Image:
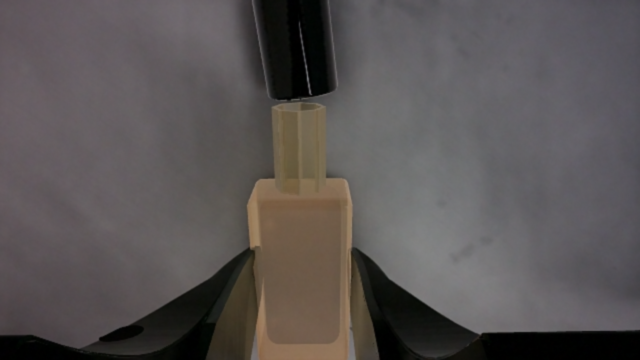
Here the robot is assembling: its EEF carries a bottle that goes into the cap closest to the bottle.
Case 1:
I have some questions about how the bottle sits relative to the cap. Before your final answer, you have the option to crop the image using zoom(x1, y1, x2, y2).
zoom(160, 70, 410, 320)
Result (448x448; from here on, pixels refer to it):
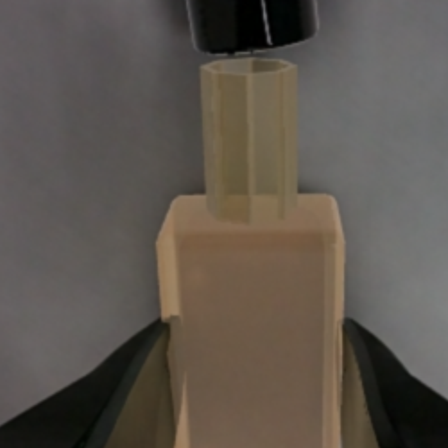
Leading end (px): [248, 66]
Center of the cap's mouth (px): [257, 42]
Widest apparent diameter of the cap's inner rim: 105 px
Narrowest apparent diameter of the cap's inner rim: 16 px
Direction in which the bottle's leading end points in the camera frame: [-0.01, -0.94, -0.35]
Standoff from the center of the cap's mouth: 3.7 mm
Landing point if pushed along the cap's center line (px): [245, 44]

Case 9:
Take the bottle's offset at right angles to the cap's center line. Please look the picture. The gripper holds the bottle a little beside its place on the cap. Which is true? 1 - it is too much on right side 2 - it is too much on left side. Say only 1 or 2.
2

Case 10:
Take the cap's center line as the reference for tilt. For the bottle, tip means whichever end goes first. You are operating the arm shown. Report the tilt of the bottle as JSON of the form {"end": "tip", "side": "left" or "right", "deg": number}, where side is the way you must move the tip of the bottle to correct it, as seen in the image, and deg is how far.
{"end": "tip", "side": "left", "deg": 7}

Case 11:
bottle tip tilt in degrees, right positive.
7
